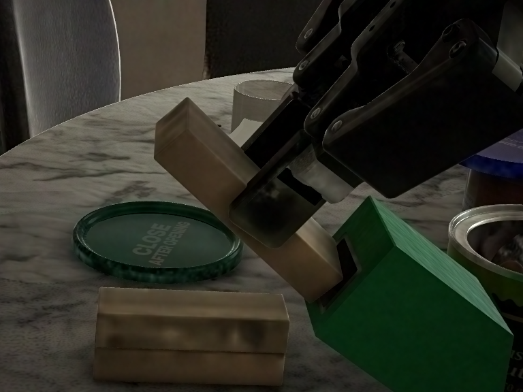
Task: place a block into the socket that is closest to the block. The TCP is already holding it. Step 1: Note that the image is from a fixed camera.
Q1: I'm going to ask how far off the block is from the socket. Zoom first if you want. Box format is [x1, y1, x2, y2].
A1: [100, 82, 410, 392]
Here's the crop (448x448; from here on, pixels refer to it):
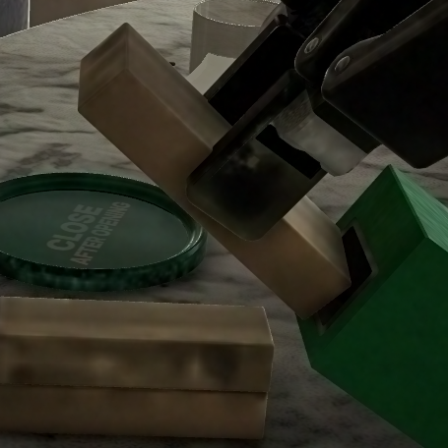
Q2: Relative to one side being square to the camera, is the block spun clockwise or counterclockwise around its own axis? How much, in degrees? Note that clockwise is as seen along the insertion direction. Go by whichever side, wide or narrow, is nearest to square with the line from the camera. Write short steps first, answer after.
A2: Across its leading end, its midline runs from [299, 292] to [347, 256]
Square to the camera, that would run from [301, 297] to [344, 252]
So it's rolled about 19° clockwise
Answer: Clockwise, 19 degrees
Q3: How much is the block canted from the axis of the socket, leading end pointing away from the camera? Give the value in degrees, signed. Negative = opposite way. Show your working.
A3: If it were straight, the block would be seen about 68° from end-on
It's seen about 61° from end-on
Its back end leans 68 - 61 = 7° toward the camera, so its leading end points away from the camera
Answer: 7
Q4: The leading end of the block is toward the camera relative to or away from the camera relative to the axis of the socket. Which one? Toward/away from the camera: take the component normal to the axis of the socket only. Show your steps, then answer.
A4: Leading end at [323, 274], socket at [338, 274]
Gap along the axis ≈ 1.9 mm
Pushed straight in, it lands at [329, 278]
Its miss has a component of 4.6 px away from the camera
Scale that way ≈ 1.62 px/mm
Offset = 4.6 / 1.62 = 2.8 mm
Answer: Away
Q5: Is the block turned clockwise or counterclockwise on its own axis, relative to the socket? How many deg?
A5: Clockwise, 8 degrees
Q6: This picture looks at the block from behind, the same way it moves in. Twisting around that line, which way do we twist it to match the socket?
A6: Counterclockwise.
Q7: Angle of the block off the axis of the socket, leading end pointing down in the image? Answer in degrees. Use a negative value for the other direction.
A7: 6
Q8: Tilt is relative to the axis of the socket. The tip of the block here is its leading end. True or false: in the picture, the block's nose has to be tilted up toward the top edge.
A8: True
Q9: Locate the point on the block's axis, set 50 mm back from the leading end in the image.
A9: [180, 139]
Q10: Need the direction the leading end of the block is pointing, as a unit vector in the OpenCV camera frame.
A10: [0.66, 0.63, 0.40]
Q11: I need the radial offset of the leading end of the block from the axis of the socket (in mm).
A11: 3.5 mm
